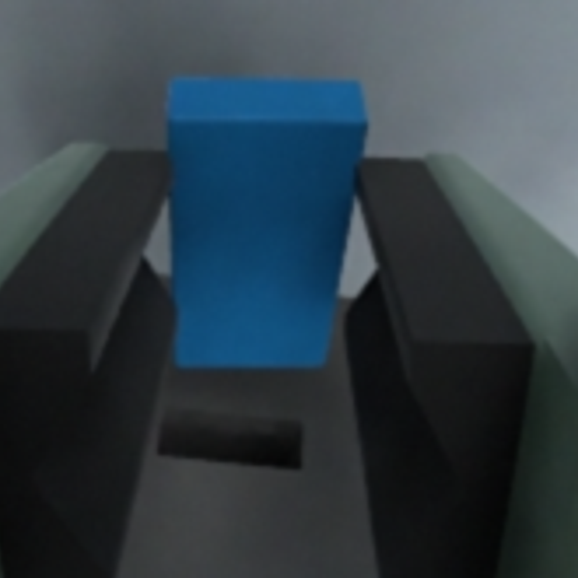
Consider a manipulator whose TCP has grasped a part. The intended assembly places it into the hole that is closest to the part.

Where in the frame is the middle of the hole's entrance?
(231, 438)

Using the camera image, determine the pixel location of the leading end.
(249, 347)

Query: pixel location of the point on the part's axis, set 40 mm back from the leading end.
(265, 126)

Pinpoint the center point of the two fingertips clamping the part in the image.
(262, 251)

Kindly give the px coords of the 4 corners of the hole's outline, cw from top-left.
(161, 406), (302, 421), (302, 470), (156, 455)

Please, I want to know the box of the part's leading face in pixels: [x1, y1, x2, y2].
[174, 326, 325, 368]

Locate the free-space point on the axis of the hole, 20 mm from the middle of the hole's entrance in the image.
(248, 365)

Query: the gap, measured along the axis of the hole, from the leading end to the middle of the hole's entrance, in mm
19.0 mm

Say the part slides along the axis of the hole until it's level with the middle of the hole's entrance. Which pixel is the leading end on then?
(233, 417)

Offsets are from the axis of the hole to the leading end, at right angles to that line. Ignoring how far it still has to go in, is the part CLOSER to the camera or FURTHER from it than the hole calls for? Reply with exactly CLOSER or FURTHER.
FURTHER

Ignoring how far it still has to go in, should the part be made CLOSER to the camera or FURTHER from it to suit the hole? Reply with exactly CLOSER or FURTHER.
CLOSER

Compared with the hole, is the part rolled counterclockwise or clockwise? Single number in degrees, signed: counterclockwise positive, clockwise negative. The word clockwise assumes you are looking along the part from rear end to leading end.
4

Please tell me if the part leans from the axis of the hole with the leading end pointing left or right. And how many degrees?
right, 5 degrees

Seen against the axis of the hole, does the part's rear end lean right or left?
left
